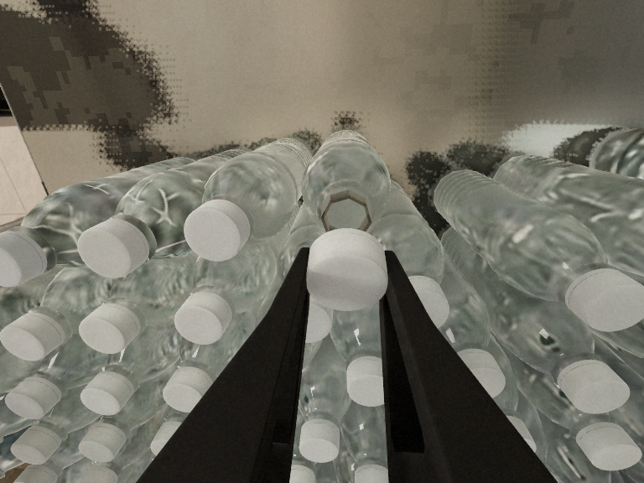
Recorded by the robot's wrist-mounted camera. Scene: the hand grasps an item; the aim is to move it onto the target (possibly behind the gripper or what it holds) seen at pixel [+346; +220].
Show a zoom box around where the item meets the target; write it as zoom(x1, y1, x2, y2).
zoom(260, 180, 400, 320)
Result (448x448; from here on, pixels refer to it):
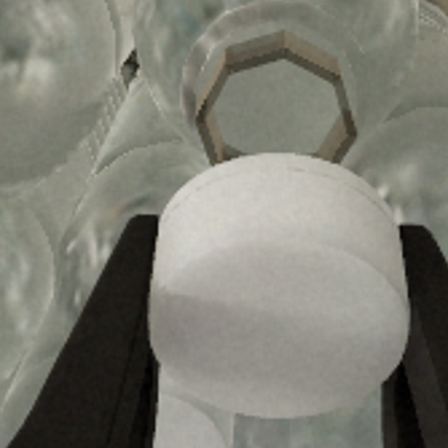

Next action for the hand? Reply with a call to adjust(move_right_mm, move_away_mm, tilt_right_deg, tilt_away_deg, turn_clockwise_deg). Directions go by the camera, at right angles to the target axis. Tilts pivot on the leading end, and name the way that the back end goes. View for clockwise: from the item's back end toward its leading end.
adjust(0.1, -5.3, 0, -14, 0)
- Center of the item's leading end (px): (276, 248)
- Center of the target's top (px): (275, 127)
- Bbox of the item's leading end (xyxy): [155, 150, 399, 332]
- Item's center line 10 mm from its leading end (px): (276, 309)
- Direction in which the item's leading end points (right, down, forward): [0.06, -0.62, 0.78]
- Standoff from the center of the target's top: 27 mm
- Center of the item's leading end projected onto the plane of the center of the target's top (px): (275, 161)
